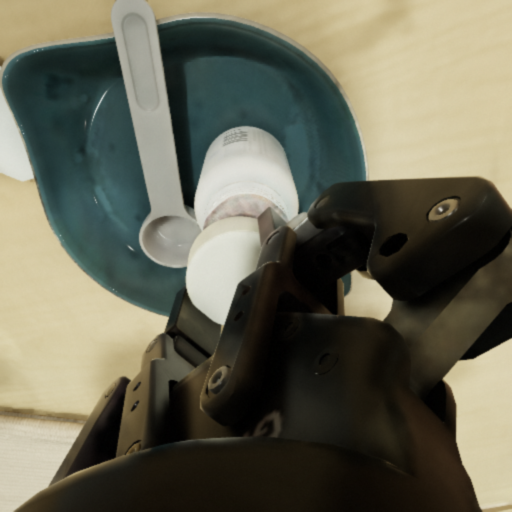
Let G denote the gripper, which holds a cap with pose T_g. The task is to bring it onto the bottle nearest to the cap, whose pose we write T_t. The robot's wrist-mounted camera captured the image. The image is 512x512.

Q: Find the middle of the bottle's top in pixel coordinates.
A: (246, 235)

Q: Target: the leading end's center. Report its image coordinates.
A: (239, 264)

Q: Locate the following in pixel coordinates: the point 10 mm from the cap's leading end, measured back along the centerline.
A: (240, 274)

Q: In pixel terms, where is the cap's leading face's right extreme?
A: (289, 263)

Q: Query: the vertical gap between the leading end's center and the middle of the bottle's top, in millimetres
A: 3.9 mm

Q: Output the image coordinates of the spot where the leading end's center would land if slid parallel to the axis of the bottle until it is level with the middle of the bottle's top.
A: (239, 259)

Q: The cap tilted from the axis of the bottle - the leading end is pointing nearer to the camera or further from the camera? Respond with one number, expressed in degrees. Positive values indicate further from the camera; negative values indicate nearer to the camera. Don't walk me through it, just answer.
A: 7

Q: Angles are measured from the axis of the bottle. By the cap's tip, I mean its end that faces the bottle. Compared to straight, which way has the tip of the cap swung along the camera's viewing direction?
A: Away from the camera

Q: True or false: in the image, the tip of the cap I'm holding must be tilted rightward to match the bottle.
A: True

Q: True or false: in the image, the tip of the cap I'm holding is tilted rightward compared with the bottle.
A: False

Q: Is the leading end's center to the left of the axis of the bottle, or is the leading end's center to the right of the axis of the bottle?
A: left

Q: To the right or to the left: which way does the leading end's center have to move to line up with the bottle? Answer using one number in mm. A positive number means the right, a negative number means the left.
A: 3.3

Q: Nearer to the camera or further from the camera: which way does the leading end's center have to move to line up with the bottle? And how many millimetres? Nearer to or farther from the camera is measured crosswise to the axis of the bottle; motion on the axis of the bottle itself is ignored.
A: nearer, 12.3 mm

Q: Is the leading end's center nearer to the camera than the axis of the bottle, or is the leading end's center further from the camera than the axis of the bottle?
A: further
